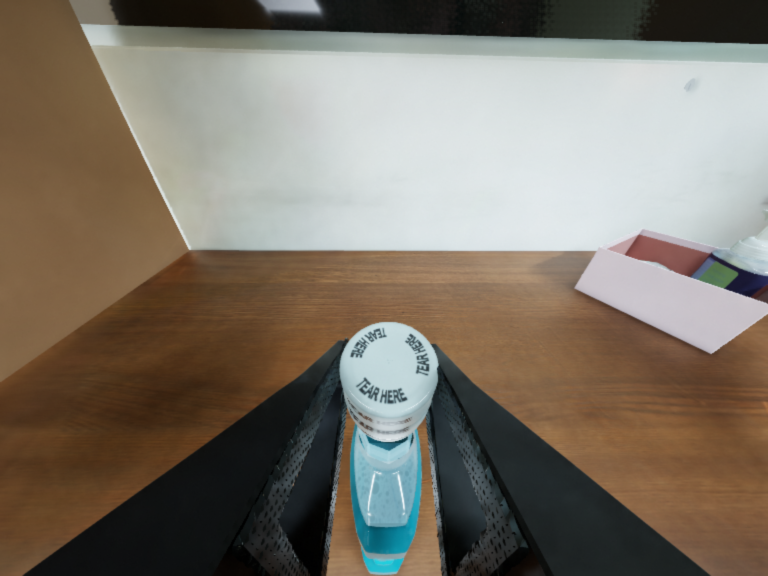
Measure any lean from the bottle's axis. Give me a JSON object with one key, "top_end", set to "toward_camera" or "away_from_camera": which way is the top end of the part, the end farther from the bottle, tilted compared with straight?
{"top_end": "toward_camera"}
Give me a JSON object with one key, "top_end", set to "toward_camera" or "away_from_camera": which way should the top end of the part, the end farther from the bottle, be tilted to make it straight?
{"top_end": "away_from_camera"}
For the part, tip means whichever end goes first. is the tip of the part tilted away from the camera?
yes
